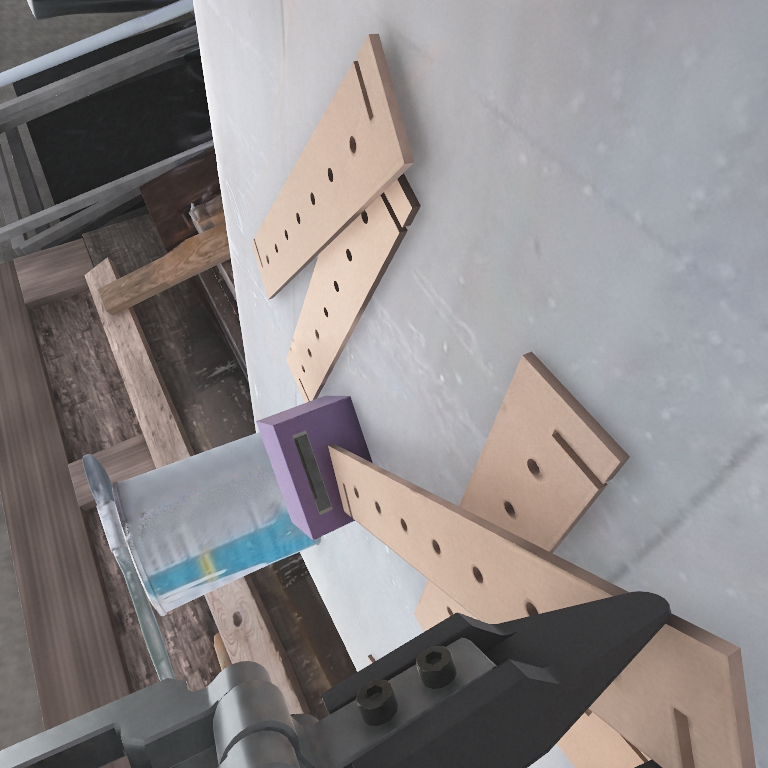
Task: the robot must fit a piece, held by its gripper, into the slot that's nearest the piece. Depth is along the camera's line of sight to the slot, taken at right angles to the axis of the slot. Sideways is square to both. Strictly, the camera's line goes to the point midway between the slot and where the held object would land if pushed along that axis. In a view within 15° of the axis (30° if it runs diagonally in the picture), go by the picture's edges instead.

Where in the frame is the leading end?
[339, 478]
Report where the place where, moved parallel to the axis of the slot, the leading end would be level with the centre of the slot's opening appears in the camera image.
[338, 477]
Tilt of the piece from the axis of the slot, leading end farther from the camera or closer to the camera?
closer
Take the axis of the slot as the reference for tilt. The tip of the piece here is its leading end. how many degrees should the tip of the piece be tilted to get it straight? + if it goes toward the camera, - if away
-2°
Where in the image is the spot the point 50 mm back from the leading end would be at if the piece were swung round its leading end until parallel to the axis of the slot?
[379, 495]
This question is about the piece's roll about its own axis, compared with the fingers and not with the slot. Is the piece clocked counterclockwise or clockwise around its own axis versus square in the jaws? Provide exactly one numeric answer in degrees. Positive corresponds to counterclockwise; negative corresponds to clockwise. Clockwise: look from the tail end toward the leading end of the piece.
-5
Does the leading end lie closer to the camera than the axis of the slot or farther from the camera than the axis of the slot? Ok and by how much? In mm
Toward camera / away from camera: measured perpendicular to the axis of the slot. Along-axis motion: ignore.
farther, 12.7 mm
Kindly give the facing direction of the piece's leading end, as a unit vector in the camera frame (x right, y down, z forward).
[-0.40, -0.06, 0.91]
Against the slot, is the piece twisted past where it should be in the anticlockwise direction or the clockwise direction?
clockwise
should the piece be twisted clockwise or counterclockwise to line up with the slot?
counterclockwise
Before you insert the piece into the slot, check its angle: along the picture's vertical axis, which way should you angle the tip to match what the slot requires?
Down
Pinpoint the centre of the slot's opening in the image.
[312, 472]
